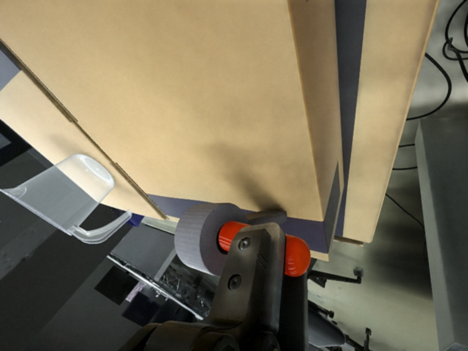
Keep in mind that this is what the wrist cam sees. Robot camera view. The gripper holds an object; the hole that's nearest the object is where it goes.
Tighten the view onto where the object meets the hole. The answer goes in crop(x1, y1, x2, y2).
crop(180, 180, 330, 330)
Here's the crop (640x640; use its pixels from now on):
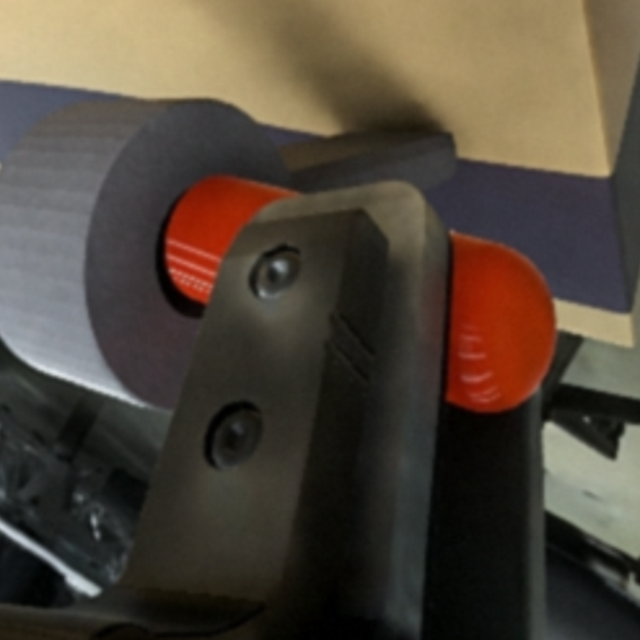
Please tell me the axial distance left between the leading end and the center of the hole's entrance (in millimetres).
2.7
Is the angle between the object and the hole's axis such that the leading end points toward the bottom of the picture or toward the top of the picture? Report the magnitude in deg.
7° up
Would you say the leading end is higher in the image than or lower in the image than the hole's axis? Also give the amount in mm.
1.9 mm higher
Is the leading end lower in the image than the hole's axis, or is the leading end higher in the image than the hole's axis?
Higher
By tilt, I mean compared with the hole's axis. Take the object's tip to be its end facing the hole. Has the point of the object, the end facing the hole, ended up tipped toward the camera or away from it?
Away from it
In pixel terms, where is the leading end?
(212, 236)
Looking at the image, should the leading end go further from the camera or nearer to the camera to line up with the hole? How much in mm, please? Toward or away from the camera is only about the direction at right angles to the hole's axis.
1.5 mm further
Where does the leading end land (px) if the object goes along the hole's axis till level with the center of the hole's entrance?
(198, 234)
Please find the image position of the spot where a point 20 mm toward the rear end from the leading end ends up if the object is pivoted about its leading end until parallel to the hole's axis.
(328, 251)
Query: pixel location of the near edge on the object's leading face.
(165, 228)
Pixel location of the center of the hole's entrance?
(204, 249)
